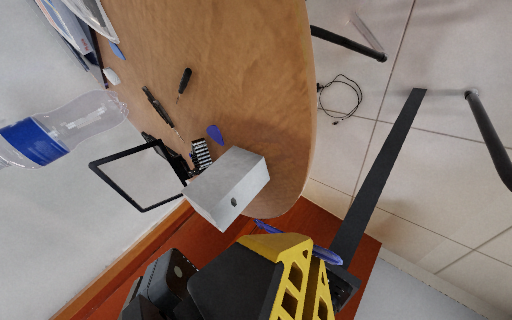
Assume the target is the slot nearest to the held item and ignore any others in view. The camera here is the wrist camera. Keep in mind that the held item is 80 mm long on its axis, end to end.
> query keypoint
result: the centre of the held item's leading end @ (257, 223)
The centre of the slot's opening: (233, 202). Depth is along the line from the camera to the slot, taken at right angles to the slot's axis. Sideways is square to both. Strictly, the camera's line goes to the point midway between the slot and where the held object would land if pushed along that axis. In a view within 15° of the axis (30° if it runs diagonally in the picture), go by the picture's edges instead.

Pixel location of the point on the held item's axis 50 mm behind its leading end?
(298, 243)
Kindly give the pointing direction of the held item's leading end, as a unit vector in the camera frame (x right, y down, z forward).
[-0.52, 0.03, 0.85]
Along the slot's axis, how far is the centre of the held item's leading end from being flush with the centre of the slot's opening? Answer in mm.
33.9 mm
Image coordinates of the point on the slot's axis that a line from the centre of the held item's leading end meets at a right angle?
(260, 218)
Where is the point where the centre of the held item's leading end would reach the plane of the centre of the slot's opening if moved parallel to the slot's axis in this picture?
(231, 206)
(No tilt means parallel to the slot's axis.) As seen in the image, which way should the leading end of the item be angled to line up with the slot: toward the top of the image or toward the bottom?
top
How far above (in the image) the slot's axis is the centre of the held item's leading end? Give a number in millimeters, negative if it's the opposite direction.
-4.4
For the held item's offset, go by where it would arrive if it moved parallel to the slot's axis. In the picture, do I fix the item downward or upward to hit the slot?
Fix it upward in the picture.
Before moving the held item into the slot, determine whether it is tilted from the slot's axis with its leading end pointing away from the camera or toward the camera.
away
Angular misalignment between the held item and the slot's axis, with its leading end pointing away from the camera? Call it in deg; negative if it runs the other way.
+27
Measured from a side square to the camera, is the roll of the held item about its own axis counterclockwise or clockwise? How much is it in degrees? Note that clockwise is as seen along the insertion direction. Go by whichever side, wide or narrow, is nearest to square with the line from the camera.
Can't tell exactly from this view: somewhere between 49 degrees clockwise and 15 degrees clockwise. I'd look again from closer, or from another side.
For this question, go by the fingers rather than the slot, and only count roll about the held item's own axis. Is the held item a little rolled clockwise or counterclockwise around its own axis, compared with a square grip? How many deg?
Hard to tell from this view: somewhere between 28 degrees clockwise and 6 degrees counterclockwise. I'd look again from closer, or from another side.
